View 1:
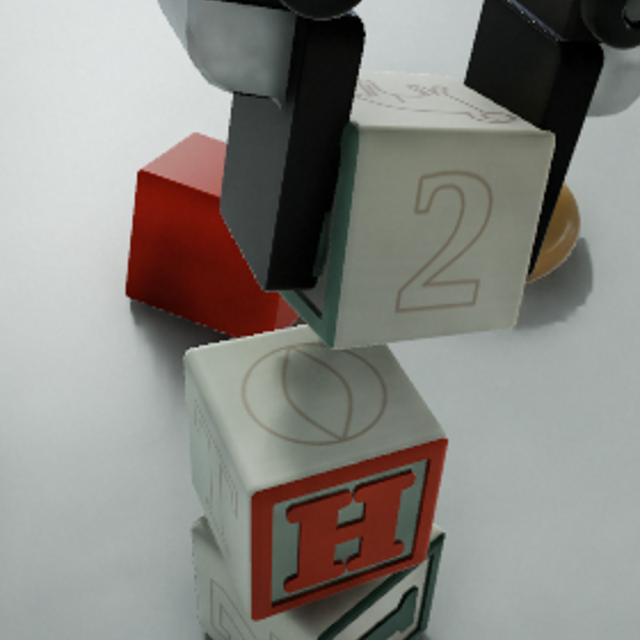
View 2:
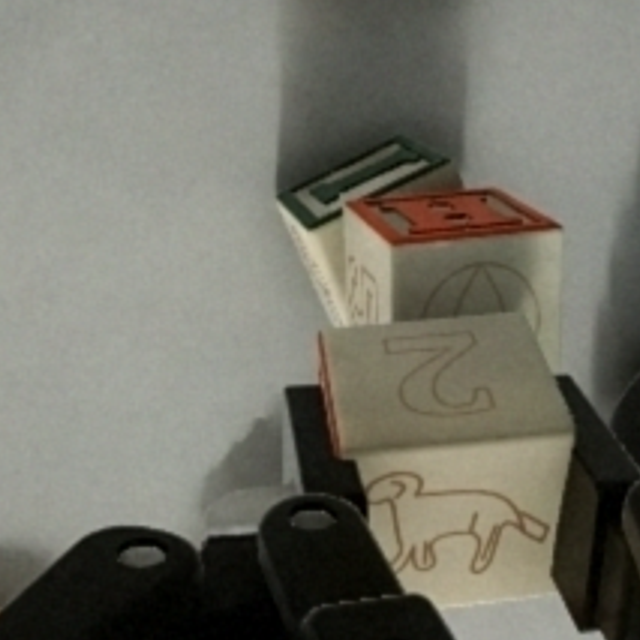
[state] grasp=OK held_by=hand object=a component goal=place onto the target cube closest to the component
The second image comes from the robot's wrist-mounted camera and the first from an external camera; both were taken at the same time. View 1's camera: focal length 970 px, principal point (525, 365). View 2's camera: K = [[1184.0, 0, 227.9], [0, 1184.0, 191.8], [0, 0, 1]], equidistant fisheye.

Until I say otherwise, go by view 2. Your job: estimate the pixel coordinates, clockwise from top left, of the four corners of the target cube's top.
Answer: (389, 242), (567, 223), (562, 403), (392, 428)

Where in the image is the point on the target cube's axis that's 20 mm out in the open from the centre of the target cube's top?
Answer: (529, 369)

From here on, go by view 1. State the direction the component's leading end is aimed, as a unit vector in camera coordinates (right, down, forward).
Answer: [-0.20, 0.87, 0.45]

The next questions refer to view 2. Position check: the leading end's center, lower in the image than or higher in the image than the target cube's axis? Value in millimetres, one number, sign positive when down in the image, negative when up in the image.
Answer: 8.0

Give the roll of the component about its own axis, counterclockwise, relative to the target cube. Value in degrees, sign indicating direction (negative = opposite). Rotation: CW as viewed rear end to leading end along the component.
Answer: 2

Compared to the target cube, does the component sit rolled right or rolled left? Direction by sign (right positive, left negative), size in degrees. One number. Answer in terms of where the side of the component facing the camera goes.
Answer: -2

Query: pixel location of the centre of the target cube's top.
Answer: (480, 327)

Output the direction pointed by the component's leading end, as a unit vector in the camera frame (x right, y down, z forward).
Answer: [-0.02, -0.40, 0.91]

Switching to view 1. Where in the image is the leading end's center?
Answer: (381, 296)

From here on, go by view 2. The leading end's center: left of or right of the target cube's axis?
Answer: Left

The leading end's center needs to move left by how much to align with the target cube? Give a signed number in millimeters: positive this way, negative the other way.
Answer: -12.6

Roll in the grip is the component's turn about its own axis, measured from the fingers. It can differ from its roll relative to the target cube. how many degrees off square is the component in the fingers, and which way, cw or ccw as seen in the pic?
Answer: 3° ccw

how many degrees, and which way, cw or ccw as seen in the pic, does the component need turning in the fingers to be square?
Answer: 3° cw

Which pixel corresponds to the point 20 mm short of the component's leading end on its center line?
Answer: (443, 481)

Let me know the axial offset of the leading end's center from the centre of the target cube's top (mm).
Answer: 8.9

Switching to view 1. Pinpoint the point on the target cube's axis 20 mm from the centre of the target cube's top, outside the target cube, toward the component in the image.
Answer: (321, 283)

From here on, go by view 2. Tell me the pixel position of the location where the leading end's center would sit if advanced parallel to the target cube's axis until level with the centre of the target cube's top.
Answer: (403, 380)

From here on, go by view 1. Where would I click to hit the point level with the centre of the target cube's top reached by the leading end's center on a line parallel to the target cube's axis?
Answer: (376, 341)

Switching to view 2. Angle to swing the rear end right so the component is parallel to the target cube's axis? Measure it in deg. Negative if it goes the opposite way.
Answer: 8

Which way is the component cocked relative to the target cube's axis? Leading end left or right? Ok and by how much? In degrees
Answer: 8 degrees right

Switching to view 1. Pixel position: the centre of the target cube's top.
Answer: (315, 391)

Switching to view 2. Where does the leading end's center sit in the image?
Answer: (420, 401)

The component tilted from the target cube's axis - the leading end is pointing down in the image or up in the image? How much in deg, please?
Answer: 12 degrees up
